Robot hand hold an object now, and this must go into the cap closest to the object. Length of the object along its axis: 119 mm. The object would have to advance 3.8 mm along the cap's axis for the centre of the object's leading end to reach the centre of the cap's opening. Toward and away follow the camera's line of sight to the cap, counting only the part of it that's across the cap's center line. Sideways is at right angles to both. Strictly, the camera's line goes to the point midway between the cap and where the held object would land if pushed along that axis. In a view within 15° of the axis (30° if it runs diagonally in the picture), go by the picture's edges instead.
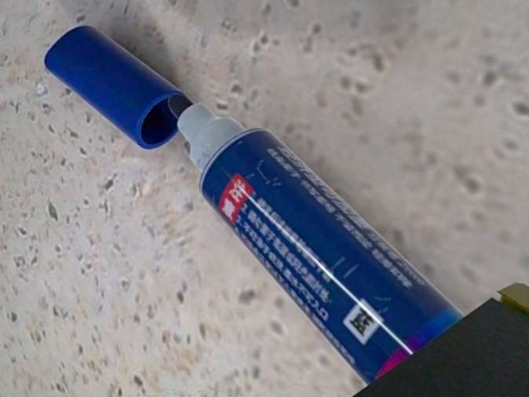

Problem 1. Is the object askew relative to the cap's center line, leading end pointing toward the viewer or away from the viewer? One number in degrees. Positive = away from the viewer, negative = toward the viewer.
+4

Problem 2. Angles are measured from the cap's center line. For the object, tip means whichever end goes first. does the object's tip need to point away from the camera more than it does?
no
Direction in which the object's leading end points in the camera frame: [-0.63, -0.60, 0.50]
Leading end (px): (171, 96)

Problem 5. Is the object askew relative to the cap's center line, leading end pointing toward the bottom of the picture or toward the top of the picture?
Up

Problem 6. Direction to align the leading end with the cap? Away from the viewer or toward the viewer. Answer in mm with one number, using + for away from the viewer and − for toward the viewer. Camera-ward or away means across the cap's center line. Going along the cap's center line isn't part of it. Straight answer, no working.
+8.6

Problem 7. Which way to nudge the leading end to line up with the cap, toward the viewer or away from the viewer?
Away
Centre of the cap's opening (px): (163, 120)
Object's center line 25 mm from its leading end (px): (241, 169)
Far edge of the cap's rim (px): (175, 130)
